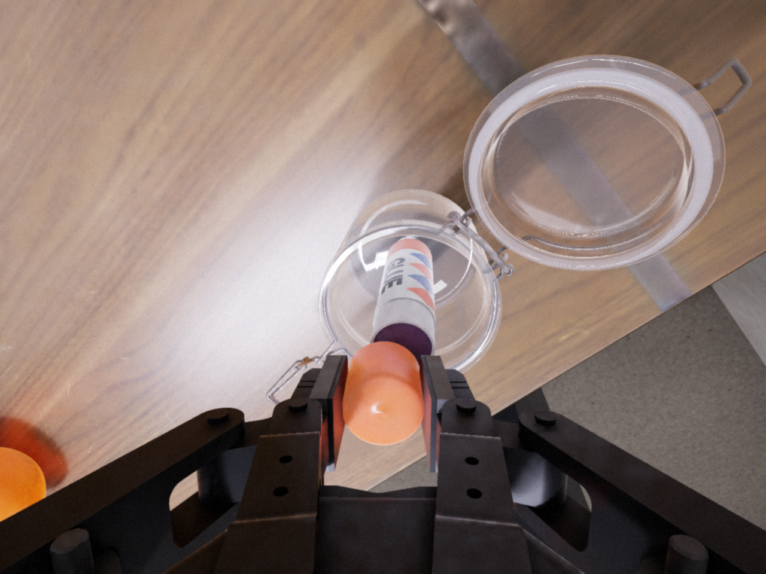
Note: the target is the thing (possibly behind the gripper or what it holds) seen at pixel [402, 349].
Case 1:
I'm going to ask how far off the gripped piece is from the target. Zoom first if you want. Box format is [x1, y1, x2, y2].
[310, 270, 480, 440]
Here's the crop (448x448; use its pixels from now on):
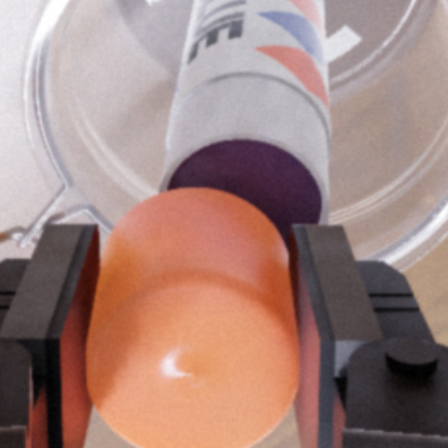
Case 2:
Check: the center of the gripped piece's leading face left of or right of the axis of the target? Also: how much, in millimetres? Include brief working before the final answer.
Leading end at (195, 274), target at (242, 209)
Gap along the axis ≈ 7.1 mm
Pushed straight on, it lands at (198, 246)
Its miss has a component of 39.8 px left
Scale that way ≈ 6.82 px/mm
Offset = 39.8 / 6.82 = 5.8 mm
=> Left, 5.8 mm
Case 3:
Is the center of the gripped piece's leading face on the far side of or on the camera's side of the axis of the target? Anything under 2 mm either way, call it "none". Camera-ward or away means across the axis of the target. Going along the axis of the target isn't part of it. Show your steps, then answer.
Leading end at (195, 274), target at (242, 209)
Gap along the axis ≈ 7.1 mm
Pushed straight on, it lands at (198, 246)
Its miss has a component of 41.6 px away from the camera
Scale that way ≈ 5.74 px/mm
Offset = 41.6 / 5.74 = 7.2 mm
=> Far side
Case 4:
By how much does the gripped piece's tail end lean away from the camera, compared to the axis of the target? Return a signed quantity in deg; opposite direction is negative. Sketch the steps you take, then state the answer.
Leading end at (195, 274)
20 mm back along its center line: (193, 352)
If it were straight, that would be at (182, 368)
The difference has a component of 16.6 px towards the camera
At about 6.28 px/mm, that's 16.6 / 6.28 = 2.6 mm
Its tail end leans asin(2.6 / 20) = 7° that way, so its leading end points away from the camera
=> -7
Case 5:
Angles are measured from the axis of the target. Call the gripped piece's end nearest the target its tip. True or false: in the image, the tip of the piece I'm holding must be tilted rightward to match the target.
True
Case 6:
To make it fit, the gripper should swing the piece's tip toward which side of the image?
Right
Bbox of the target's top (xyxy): [157, 133, 329, 279]
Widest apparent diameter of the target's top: 173 px
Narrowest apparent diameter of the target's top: 145 px
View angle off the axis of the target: 33 degrees
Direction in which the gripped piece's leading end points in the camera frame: [0.01, -0.30, 0.96]
